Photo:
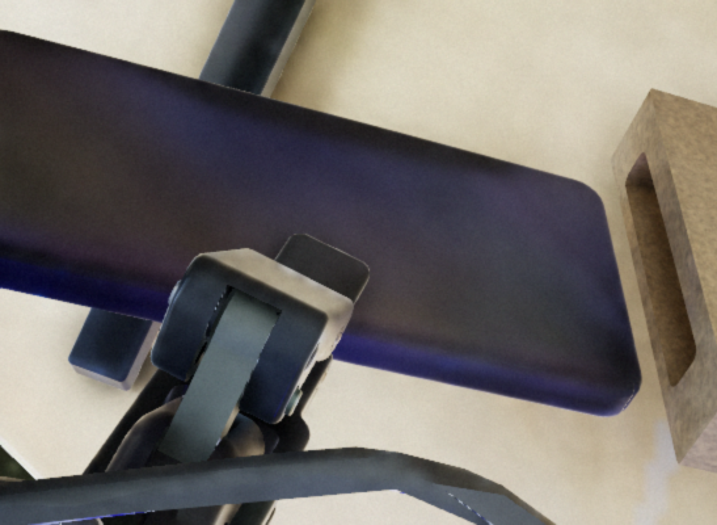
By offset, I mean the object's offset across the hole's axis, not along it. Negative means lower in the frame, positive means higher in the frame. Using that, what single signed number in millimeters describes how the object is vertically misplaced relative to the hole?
-12.4 mm
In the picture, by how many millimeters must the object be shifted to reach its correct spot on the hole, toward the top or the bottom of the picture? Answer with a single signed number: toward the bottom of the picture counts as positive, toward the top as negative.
-12.4 mm
